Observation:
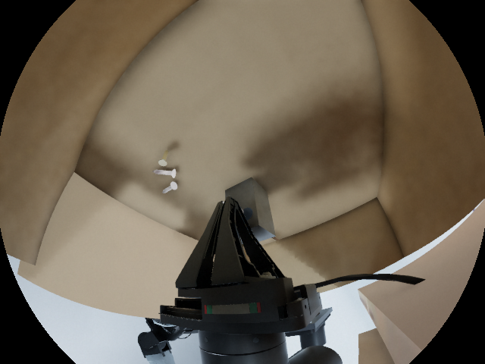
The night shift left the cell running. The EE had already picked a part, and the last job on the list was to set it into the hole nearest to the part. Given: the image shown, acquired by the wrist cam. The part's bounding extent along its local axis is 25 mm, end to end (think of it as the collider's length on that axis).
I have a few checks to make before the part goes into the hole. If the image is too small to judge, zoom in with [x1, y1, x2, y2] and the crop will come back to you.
[200, 160, 300, 260]
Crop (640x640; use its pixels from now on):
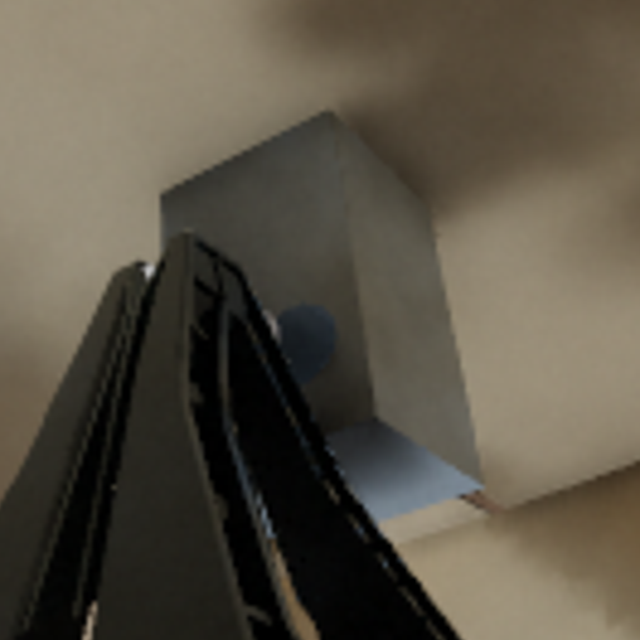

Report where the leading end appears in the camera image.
(251, 339)

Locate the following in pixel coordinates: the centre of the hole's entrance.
(297, 344)

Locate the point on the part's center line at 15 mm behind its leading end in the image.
(192, 299)

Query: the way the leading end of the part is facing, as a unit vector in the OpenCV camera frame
[0.53, 0.50, 0.69]

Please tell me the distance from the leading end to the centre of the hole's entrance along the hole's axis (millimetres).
5.4

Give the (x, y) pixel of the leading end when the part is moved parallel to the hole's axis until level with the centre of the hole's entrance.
(272, 353)

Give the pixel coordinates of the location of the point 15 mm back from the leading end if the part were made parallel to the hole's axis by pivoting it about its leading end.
(190, 297)

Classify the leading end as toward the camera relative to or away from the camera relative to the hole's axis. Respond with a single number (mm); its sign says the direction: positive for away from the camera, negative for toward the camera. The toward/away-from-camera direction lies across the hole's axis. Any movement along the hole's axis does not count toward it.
3.3
